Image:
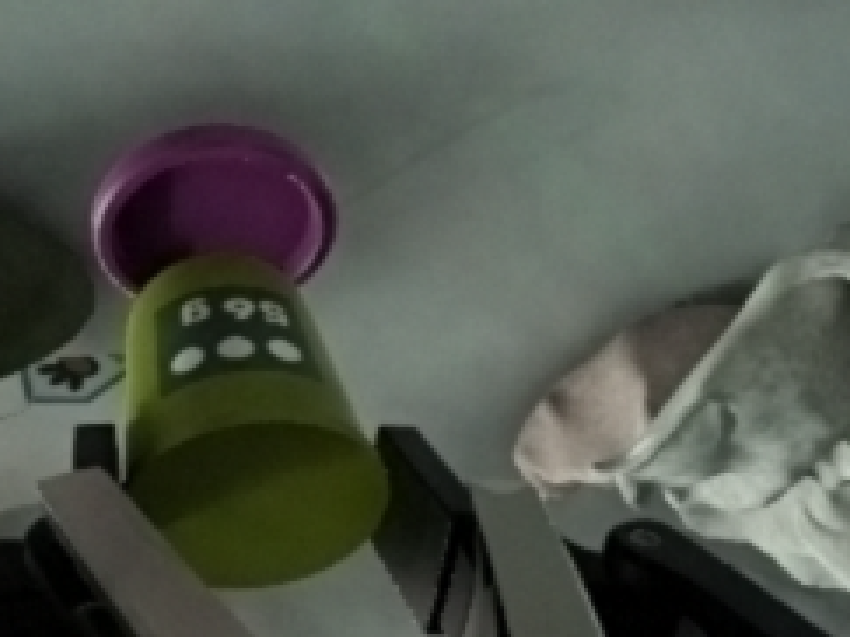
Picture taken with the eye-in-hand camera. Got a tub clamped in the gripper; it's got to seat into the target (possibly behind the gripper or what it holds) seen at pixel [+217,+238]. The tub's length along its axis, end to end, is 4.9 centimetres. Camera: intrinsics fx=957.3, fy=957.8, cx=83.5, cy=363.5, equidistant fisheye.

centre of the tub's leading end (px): (217, 322)
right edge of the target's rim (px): (321, 227)
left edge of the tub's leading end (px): (128, 333)
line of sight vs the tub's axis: 42°
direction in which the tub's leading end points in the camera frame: [0.00, -0.69, 0.72]

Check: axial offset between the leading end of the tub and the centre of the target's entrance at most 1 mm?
no
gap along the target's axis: 11.3 mm
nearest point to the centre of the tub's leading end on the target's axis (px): (222, 279)
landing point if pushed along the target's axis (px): (213, 281)

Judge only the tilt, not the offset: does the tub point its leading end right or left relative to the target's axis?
left

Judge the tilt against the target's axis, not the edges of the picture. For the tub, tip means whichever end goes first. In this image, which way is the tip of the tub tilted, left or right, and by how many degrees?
Left, 2 degrees

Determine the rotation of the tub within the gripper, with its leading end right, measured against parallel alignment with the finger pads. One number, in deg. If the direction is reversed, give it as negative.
0

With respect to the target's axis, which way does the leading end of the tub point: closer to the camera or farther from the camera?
farther

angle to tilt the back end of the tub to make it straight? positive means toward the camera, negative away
-9°

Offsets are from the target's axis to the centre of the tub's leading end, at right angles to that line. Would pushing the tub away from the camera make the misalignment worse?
Yes

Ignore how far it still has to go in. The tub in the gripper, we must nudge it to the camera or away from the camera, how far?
To the camera, 12.8 mm.

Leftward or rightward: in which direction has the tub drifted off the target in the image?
Leftward

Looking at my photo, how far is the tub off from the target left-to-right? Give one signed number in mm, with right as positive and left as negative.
-1.8 mm
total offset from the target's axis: 12.9 mm
